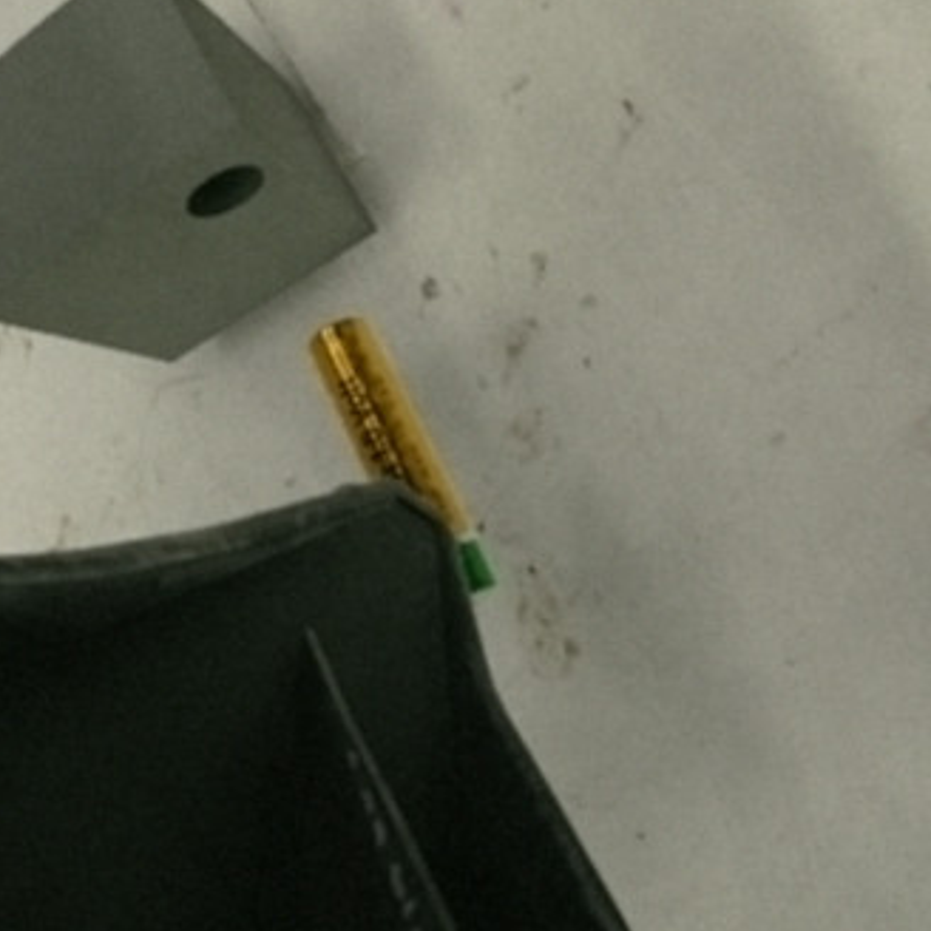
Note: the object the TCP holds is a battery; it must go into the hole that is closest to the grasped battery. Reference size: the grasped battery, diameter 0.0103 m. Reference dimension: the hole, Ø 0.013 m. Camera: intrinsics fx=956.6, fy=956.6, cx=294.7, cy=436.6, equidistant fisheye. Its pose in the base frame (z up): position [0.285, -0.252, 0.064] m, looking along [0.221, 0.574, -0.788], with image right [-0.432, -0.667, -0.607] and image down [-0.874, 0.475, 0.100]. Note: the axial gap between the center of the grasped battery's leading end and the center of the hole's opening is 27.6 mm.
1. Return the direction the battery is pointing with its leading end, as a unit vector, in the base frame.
[0.99, 0.06, -0.15]
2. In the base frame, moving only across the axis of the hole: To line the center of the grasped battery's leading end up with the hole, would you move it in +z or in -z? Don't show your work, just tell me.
+z
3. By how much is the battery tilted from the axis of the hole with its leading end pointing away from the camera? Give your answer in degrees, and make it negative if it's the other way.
+10
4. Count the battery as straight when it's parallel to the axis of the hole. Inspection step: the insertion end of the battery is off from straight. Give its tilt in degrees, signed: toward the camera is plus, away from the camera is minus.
-10°
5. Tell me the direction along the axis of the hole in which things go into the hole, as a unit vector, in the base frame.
[1.00, 0.00, 0.00]
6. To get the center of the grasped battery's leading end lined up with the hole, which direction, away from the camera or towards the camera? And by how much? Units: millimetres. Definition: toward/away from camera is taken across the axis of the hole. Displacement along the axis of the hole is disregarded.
towards, 3.3 mm
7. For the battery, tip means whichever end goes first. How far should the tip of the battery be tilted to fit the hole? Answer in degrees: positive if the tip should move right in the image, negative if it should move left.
-2°
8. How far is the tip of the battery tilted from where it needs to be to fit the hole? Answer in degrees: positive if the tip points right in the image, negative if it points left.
+2°
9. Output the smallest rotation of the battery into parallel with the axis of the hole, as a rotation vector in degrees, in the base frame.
[0, -9, -4]
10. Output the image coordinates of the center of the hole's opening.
(225, 192)
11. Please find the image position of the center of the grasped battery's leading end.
(337, 336)
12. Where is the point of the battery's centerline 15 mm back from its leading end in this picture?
(379, 423)
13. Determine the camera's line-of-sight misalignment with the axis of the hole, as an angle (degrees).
62°
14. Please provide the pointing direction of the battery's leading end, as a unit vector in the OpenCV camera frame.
[-0.37, -0.85, 0.38]
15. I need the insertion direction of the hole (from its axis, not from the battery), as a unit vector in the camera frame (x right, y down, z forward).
[-0.43, -0.87, 0.22]
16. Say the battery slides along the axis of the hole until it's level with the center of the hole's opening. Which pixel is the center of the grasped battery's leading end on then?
(257, 186)
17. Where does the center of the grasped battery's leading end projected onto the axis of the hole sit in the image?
(304, 345)
